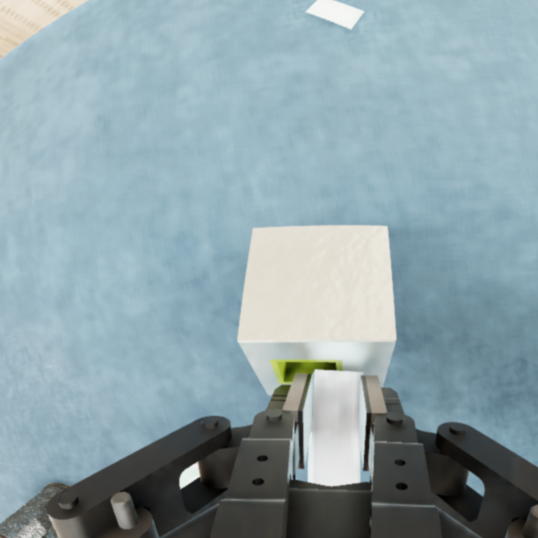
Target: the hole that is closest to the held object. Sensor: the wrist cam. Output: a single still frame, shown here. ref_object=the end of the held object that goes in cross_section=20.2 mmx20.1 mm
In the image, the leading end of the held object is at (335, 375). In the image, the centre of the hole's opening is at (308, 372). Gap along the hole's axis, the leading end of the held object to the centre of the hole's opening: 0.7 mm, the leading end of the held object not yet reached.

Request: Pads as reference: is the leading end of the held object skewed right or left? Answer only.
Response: Left
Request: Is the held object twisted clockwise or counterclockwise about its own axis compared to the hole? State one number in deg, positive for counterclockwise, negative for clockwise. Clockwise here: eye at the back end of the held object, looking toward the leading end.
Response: -9
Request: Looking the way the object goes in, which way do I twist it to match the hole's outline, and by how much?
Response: Counterclockwise, 9°
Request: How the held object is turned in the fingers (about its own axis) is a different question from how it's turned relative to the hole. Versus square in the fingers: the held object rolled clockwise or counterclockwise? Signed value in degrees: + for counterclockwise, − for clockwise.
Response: -9
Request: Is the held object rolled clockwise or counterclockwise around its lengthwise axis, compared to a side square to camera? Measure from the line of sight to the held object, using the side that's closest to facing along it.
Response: Clockwise
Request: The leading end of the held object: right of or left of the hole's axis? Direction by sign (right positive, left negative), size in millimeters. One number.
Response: 11.5
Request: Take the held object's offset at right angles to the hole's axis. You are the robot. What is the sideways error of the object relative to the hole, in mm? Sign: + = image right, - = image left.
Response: +11.5 mm
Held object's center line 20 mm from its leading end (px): (335, 422)
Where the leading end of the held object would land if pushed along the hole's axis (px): (335, 374)
